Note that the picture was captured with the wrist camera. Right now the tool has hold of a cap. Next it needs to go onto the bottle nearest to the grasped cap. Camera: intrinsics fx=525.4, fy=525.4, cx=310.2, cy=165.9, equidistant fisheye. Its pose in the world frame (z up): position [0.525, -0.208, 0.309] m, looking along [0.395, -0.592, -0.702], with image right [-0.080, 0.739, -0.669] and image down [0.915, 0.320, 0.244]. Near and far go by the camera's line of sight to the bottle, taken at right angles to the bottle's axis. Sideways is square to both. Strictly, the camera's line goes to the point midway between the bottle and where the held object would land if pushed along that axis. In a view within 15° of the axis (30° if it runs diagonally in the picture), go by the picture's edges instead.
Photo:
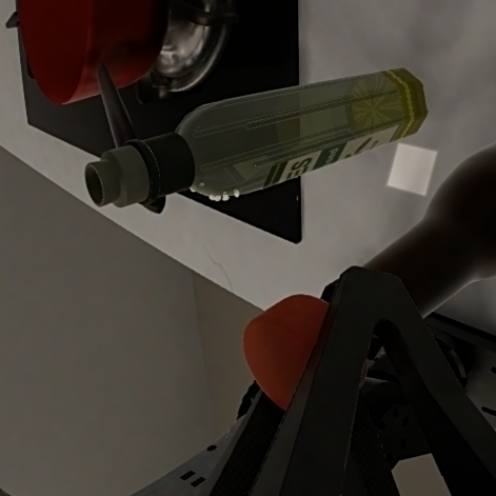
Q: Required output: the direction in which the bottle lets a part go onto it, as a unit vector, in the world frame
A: [0.00, 0.00, -1.00]
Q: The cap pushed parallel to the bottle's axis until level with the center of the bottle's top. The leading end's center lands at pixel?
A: [362, 314]
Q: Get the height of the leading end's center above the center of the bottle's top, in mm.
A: 17.2
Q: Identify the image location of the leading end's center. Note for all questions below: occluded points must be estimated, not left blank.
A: [321, 343]
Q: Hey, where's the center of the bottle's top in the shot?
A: [349, 323]
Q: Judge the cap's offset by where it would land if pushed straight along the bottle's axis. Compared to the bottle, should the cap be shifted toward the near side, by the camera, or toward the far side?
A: Toward the far side, 6.8 mm.
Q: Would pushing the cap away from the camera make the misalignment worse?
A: No
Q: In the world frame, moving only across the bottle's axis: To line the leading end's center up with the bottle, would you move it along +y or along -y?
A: -y
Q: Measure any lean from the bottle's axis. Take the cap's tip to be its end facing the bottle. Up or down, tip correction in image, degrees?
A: Down 2°
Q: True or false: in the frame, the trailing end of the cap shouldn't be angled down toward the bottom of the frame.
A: True
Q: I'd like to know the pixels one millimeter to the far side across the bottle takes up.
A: 2.3
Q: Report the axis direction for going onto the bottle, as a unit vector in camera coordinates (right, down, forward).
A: [0.67, -0.24, 0.70]
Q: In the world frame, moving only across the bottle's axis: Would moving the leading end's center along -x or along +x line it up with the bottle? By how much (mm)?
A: 5.5 mm +x
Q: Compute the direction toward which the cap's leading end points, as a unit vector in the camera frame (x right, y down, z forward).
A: [0.66, -0.28, 0.70]
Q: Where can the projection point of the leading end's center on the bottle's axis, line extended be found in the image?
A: [308, 351]
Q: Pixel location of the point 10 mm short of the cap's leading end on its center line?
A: [294, 363]
